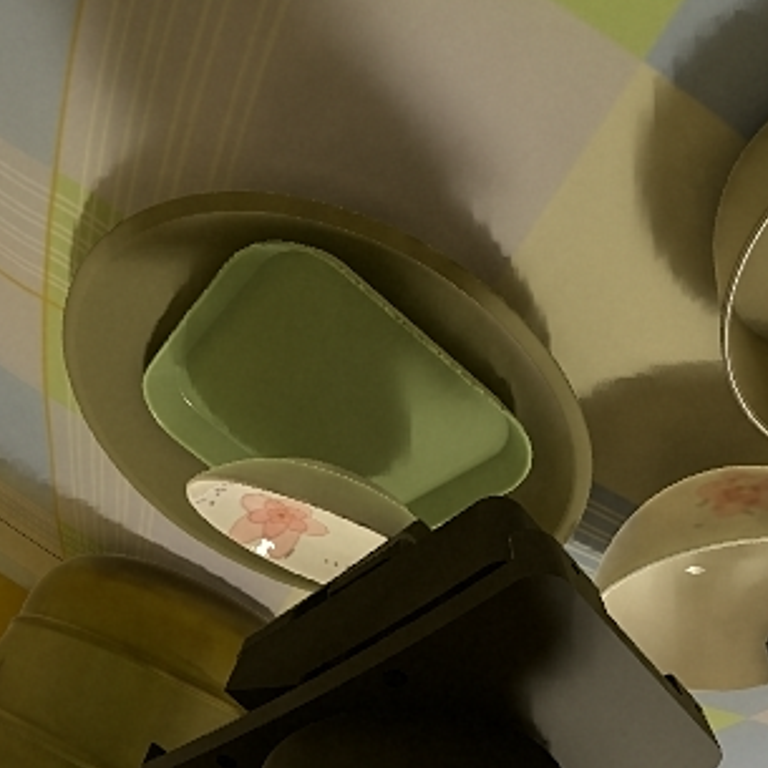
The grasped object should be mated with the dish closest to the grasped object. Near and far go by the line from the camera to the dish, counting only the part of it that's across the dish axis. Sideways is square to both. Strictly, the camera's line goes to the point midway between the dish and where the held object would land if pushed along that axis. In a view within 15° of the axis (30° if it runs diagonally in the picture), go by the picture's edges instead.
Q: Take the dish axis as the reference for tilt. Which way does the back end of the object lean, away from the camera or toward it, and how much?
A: Away from the camera, 16 degrees.
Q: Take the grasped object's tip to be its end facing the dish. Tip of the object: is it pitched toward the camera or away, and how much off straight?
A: Toward, 16°
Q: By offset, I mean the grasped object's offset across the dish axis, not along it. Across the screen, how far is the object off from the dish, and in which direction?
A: 19 mm to the right
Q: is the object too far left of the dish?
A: no
